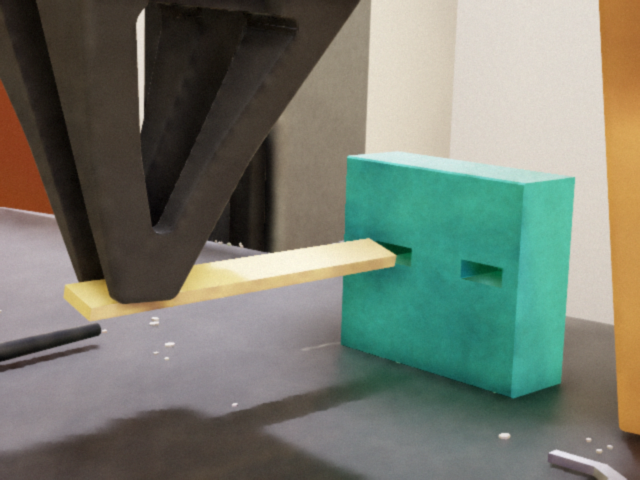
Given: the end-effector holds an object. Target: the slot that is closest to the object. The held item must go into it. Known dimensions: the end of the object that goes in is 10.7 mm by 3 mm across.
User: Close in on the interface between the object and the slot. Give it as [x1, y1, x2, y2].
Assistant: [260, 160, 450, 350]
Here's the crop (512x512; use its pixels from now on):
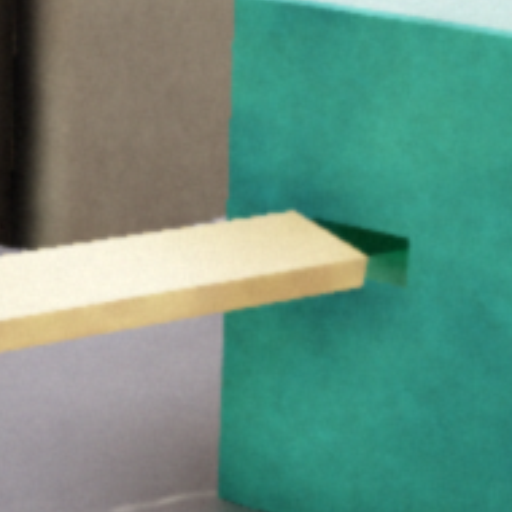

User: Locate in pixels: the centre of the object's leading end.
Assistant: (330, 248)

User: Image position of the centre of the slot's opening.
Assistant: (358, 252)

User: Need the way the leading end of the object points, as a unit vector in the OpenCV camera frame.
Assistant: [0.73, -0.11, 0.67]

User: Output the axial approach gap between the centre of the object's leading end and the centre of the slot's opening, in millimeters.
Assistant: 6 mm

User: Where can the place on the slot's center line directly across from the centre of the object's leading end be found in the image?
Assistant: (313, 260)

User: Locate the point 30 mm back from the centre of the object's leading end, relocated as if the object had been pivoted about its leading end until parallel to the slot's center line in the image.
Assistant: (88, 289)

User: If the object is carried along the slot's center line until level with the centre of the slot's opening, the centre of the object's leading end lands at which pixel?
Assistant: (375, 240)

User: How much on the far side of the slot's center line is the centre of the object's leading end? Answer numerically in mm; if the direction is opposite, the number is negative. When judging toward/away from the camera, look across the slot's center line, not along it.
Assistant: -2

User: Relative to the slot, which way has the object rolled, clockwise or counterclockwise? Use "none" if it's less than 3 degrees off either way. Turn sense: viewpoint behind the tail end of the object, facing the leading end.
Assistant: Clockwise

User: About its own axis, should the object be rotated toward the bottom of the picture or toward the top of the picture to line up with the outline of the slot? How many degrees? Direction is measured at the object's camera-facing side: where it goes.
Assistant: Up, 13.7 degrees

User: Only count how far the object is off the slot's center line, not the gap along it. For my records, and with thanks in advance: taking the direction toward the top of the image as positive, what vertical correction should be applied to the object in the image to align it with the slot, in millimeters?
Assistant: -1 mm

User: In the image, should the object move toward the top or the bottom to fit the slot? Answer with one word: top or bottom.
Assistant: bottom

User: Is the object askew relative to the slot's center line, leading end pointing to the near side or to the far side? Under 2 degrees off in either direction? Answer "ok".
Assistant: ok
